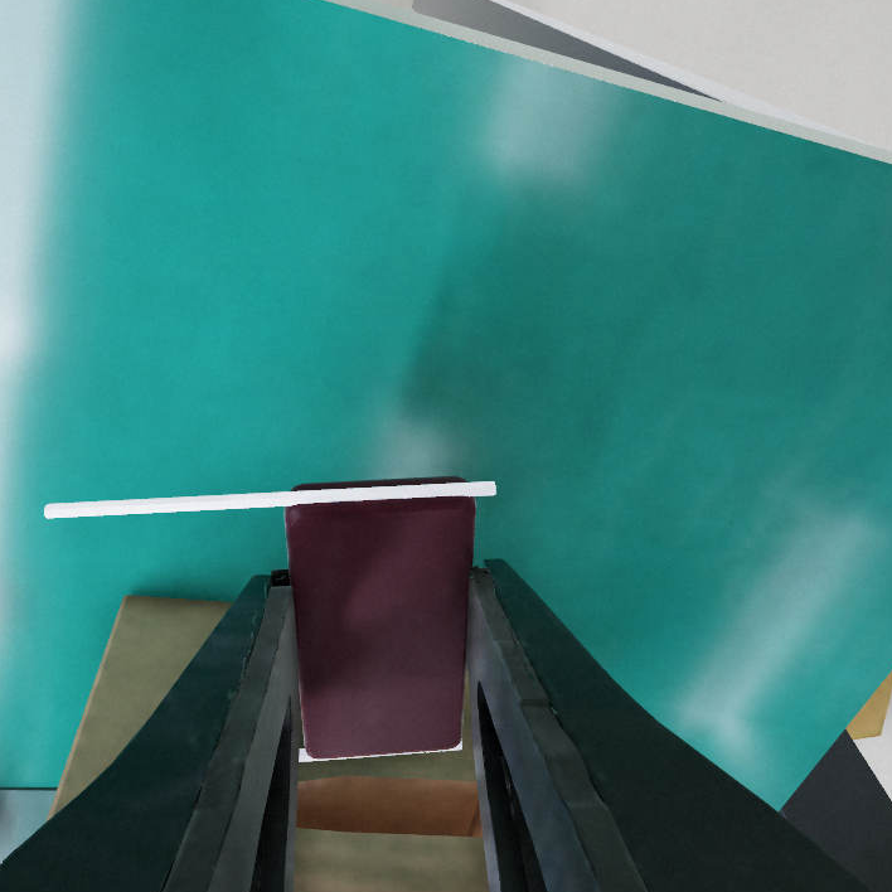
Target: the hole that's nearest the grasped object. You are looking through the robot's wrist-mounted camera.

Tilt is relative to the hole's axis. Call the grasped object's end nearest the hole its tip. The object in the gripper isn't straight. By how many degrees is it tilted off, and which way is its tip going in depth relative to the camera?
2°, tip toward the camera
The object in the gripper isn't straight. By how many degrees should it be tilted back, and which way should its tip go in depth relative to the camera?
2°, tip away from the camera
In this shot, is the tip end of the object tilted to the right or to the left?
It's tilted to the right.
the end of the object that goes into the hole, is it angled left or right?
right
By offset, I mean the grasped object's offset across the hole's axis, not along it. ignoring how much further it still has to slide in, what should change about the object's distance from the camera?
make it farther
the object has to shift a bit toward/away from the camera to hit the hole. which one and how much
away, 2 mm
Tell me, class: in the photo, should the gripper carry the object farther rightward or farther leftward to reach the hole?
It should carry it farther rightward.
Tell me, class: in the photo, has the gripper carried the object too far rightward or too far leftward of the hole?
It has carried it too far leftward.
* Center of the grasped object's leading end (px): (299, 756)
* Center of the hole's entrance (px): (335, 802)
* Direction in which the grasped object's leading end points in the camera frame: [0.01, 0.91, 0.41]
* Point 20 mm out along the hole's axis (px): (352, 711)
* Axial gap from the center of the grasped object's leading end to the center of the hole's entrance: 1.2 cm
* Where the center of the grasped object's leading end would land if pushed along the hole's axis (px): (292, 808)
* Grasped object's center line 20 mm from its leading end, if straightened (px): (314, 655)
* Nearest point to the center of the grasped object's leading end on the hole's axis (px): (345, 751)
